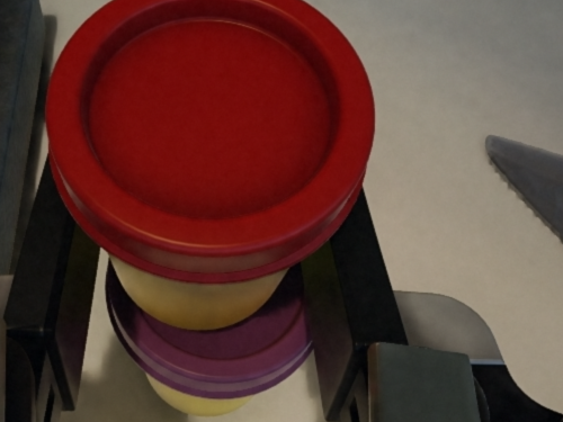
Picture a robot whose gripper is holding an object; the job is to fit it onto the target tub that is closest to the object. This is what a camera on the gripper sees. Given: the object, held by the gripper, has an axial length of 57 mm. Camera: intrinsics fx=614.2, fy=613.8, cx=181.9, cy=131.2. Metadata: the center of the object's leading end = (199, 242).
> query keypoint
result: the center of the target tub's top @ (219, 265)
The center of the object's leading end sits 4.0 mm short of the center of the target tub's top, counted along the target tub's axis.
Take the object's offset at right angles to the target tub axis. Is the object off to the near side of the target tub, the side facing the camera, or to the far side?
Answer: far
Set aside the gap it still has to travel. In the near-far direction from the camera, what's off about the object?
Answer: It's too far from the camera.
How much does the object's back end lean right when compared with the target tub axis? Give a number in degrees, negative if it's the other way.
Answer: 0
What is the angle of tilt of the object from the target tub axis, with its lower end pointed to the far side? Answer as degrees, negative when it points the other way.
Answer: 7
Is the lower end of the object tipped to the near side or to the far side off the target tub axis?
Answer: Far side
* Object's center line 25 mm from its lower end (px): (202, 194)
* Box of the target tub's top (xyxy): [106, 170, 332, 381]
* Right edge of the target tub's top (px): (332, 281)
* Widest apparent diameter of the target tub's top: 227 px
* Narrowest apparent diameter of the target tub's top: 208 px
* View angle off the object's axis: 19°
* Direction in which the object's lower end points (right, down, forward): [0.00, 0.49, 0.87]
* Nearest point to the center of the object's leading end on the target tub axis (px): (220, 257)
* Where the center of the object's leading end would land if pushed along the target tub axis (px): (198, 250)
